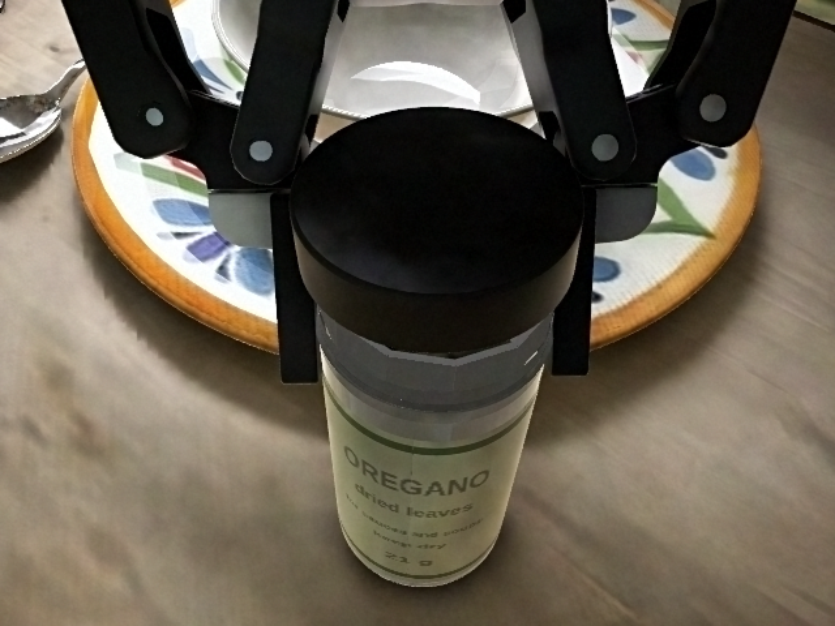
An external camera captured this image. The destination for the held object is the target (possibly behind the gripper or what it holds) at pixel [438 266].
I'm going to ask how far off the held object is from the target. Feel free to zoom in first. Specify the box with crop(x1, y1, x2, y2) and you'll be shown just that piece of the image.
crop(200, 0, 720, 520)
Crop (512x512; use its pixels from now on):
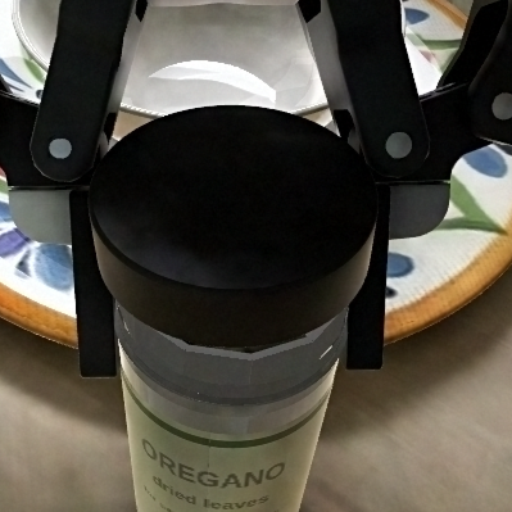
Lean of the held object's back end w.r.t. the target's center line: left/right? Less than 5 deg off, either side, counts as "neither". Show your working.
Leading end at (232, 243)
10 mm back along its center line: (233, 202)
If it were straight, that would be at (236, 204)
The difference has a component of 2.7 px left
At about 5.66 px/mm, that's 2.7 / 5.66 = 0.5 mm
Its back end leans asin(0.5 / 10) = 3° that way, so its leading end points right
Answer: neither
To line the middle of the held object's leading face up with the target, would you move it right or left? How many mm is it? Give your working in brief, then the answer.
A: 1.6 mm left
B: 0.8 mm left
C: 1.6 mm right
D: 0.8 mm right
Leading end at (232, 243), target at (235, 261)
Gap along the axis ≈ 2.5 mm
Pushed straight on, it lands at (232, 252)
Its miss has a component of 4.0 px left
Scale that way ≈ 5.32 px/mm
Offset = 4.0 / 5.32 = 0.8 mm
Answer: D
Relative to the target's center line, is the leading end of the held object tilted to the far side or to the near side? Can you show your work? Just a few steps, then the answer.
If it were straight, the held object would be seen about 43° from end-on
It's seen about 46° from end-on
Its back end leans 46 - 43 = 3° to the far side, so its leading end points to the near side
Answer: Near side
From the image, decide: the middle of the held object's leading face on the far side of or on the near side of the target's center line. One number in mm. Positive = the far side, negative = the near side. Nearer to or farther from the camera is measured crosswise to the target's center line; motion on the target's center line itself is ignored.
+2.4
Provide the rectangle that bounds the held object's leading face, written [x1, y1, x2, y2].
[96, 158, 369, 349]
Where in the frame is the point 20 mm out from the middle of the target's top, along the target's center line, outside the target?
(242, 181)
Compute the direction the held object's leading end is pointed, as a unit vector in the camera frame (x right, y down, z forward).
[0.00, 0.66, 0.75]
